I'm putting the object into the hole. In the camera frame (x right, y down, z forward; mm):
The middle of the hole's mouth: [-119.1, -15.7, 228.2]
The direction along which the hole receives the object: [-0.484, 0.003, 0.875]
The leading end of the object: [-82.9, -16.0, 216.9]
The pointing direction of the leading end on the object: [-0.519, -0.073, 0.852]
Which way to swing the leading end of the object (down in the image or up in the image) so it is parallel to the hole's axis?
down
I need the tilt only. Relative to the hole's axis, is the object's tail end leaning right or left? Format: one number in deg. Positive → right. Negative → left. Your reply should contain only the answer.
2
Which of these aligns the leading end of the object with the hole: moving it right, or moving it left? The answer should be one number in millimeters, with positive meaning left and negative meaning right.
26
